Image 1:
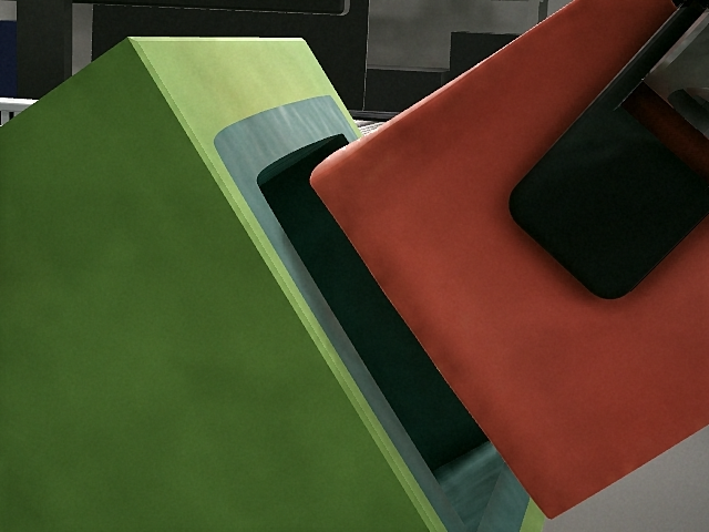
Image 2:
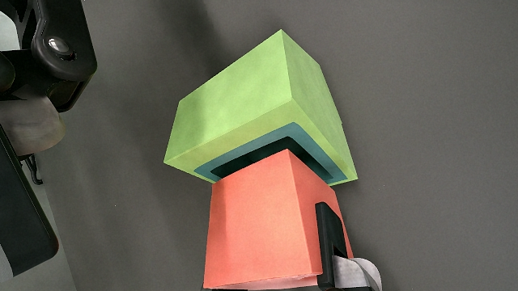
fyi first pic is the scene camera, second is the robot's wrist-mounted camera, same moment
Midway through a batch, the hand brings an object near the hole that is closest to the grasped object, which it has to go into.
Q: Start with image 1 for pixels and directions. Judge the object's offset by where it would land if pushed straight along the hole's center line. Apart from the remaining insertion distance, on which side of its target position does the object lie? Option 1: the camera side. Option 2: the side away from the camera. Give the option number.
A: 1
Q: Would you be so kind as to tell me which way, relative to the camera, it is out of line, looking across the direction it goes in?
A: Toward the camera
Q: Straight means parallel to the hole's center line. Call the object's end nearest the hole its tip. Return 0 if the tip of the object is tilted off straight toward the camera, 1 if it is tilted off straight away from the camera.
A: 0
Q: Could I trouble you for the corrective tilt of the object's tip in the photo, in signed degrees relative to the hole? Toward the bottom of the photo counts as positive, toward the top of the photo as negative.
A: -4°
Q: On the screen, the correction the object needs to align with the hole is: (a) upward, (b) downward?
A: (a) upward
